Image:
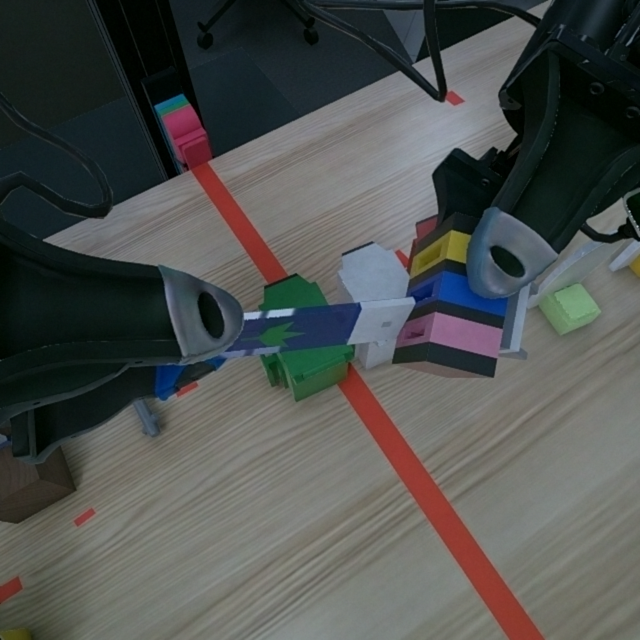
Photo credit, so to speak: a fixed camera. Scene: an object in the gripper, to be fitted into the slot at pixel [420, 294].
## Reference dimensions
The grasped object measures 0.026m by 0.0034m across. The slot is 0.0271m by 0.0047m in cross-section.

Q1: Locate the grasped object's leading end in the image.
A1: (404, 318)
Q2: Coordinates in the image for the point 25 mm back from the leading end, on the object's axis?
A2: (345, 325)
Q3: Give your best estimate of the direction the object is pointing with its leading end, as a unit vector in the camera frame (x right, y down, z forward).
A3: [0.96, -0.10, 0.27]
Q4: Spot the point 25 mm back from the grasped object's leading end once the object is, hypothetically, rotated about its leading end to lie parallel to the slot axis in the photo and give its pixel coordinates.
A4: (344, 303)
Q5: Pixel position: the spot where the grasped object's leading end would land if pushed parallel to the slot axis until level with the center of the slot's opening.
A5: (417, 322)
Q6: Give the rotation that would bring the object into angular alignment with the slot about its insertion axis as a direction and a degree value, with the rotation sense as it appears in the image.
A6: clockwise 28 deg
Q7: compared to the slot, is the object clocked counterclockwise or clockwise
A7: counterclockwise
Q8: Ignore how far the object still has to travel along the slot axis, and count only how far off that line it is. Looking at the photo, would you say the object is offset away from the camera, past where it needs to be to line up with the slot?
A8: No
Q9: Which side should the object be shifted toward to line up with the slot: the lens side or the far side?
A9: the far side
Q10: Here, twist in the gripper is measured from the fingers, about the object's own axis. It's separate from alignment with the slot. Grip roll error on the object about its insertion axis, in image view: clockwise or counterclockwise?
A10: counterclockwise
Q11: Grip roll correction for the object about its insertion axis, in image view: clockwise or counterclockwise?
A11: clockwise
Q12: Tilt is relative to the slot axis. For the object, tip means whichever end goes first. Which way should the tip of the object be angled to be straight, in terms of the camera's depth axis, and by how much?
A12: Toward the camera, 11°
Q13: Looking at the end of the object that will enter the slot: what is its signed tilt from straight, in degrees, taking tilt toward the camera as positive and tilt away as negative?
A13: -11°
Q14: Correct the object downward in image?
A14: No
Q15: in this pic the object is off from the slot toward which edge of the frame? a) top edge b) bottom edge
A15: b
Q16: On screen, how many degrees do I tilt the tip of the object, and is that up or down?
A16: 18°, down
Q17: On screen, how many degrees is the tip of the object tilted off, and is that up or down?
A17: 18°, up
